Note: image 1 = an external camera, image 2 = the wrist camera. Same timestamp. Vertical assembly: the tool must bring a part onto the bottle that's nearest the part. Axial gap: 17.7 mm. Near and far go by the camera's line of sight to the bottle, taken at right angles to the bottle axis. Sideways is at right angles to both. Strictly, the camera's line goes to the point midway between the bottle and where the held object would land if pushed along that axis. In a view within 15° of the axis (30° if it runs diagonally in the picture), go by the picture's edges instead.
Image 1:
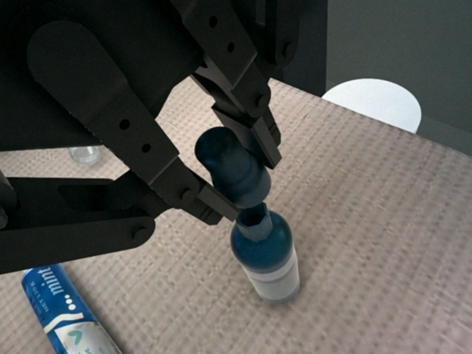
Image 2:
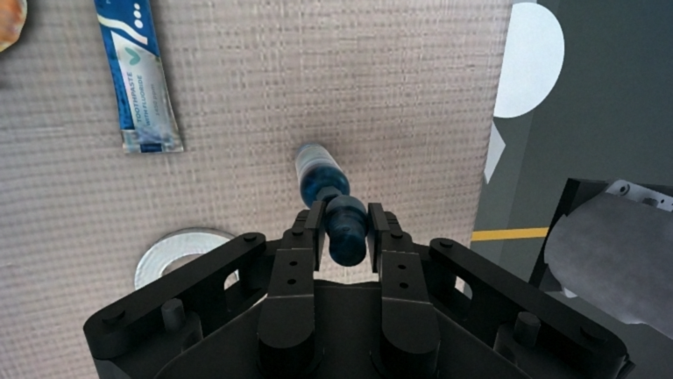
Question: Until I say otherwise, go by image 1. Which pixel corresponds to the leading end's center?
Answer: (247, 186)
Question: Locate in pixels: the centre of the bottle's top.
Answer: (251, 213)
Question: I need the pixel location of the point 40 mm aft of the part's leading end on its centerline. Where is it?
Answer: (213, 148)
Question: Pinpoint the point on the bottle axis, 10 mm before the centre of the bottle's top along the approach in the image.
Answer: (247, 204)
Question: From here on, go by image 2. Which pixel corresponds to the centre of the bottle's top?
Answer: (332, 207)
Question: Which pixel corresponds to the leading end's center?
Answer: (346, 213)
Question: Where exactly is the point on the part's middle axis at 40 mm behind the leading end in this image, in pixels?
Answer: (345, 248)
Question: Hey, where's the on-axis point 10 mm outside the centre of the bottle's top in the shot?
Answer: (335, 213)
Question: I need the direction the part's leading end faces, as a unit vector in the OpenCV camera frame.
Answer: [0.04, -0.32, 0.95]
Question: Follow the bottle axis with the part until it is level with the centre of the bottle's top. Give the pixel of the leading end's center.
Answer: (340, 202)
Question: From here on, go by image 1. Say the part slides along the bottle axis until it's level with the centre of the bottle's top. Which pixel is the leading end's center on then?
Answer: (253, 203)
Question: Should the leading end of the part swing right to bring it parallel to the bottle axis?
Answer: no
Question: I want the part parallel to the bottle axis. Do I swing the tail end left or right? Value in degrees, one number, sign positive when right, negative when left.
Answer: 11
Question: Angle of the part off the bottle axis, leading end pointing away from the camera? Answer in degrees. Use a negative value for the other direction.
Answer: 6
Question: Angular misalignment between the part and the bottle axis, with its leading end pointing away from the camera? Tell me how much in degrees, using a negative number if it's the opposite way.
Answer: 6
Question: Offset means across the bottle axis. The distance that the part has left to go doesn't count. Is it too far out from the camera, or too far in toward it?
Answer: Too far out from the camera, 5.1 mm.
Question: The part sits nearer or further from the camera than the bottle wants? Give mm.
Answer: Further, 5.1 mm.
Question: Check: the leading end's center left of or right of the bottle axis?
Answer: right
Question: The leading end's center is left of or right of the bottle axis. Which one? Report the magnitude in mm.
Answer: right, 3.1 mm
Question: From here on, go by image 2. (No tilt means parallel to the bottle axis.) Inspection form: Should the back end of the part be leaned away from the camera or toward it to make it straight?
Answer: The back end should be leaned 5° away from the camera.
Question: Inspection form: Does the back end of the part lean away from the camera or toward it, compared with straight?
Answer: The back end leans 5° toward the camera.
